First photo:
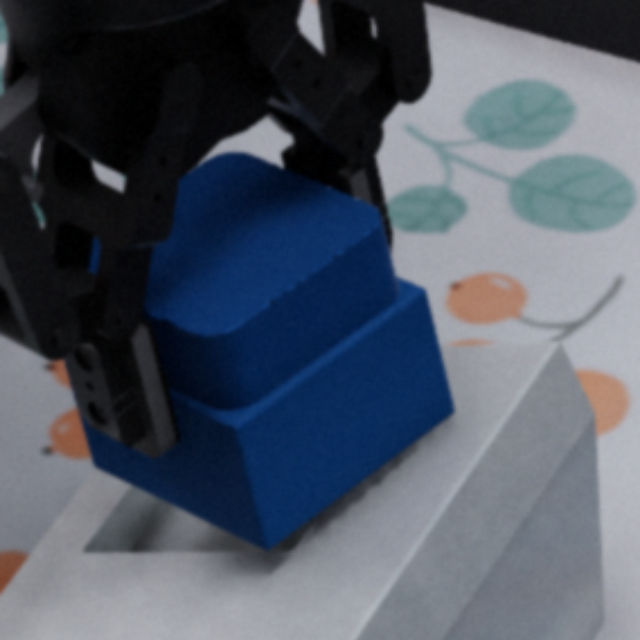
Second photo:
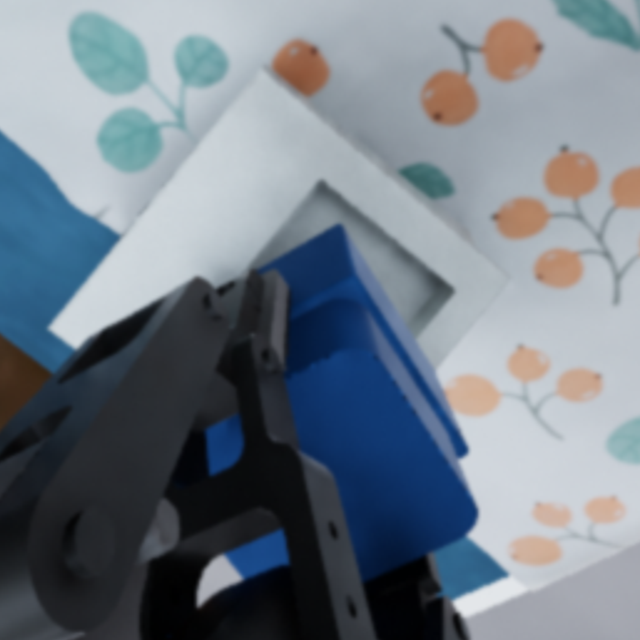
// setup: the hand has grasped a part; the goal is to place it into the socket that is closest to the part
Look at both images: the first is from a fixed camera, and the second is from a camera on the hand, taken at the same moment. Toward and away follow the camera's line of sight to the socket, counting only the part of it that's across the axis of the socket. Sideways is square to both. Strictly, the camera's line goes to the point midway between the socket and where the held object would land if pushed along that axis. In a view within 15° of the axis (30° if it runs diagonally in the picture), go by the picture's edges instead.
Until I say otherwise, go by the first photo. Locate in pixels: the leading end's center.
[274, 441]
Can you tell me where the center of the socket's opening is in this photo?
[248, 466]
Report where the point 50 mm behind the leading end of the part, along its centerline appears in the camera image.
[229, 271]
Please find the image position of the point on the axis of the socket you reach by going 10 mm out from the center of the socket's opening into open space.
[231, 433]
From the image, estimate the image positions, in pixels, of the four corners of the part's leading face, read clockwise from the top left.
[92, 468], [280, 333], [458, 413], [268, 554]
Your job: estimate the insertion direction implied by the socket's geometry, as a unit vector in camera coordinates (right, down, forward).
[0.42, 0.80, 0.43]
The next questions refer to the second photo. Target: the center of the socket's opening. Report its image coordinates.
[331, 305]
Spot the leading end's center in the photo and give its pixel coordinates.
[306, 341]
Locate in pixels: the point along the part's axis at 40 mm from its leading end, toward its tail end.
[313, 430]
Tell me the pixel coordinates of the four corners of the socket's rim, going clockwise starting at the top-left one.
[320, 177], [456, 290], [342, 427], [203, 320]
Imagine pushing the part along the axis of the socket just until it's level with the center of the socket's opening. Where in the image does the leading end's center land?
[303, 331]
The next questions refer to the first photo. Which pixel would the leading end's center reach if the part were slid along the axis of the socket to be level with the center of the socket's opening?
[289, 470]
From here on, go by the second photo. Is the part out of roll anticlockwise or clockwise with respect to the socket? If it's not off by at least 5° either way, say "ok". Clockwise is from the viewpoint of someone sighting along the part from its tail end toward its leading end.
Clockwise
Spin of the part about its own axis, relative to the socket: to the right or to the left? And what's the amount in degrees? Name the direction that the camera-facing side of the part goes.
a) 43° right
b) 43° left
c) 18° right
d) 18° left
c
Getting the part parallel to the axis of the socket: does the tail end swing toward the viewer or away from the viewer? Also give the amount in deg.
Toward, 8°
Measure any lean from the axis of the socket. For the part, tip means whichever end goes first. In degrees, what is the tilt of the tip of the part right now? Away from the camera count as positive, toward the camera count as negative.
-8°
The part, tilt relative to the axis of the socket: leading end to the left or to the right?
Right
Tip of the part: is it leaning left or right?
Right.
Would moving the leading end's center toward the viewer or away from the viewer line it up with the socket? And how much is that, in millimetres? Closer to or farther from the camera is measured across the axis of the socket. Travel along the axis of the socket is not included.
Toward, 4.4 mm
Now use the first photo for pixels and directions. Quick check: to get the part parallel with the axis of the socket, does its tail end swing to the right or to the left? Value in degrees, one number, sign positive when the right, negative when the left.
-10
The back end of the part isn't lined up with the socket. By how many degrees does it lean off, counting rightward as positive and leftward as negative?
+10°
